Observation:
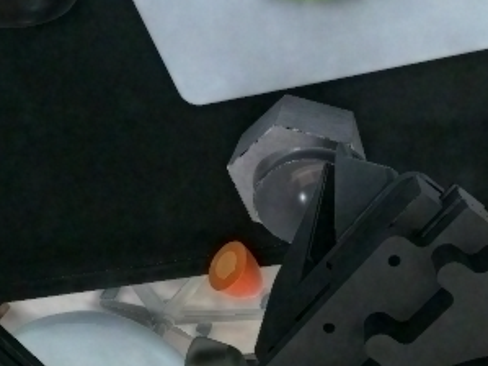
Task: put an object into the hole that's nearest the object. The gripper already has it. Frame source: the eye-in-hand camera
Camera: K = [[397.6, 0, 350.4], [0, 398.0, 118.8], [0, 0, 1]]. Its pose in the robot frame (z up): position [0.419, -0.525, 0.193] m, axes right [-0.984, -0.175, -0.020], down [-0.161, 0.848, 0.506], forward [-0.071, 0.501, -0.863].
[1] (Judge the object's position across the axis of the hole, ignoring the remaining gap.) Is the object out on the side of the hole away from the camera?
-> No
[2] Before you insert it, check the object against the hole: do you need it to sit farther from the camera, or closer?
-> Farther
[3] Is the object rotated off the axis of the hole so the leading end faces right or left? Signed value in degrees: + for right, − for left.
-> 0
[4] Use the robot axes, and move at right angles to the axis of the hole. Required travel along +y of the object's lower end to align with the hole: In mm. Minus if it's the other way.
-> +19
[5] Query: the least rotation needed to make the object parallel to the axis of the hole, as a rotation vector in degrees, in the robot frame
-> [2, 0, 0]
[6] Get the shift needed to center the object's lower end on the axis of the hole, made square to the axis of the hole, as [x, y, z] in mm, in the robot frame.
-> [8.9, 19.2, 0.0]
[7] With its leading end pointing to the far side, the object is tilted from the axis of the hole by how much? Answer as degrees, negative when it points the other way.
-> -2
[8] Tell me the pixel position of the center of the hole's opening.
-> [299, 185]
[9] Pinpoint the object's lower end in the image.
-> [319, 168]
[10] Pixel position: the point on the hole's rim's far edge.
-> [293, 219]
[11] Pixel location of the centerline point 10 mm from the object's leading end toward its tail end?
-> [317, 182]
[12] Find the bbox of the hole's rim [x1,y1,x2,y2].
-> [252, 147, 345, 218]
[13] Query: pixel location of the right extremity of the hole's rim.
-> [344, 192]
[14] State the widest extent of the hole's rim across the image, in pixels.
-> 93 px
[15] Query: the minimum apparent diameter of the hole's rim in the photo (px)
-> 70 px
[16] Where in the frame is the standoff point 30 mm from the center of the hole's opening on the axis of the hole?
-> [290, 228]
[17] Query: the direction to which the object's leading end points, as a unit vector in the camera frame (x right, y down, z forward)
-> [0.03, -0.53, 0.85]
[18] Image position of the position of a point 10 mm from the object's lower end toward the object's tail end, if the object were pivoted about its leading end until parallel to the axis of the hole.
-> [317, 181]
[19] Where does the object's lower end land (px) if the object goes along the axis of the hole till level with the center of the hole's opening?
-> [320, 158]
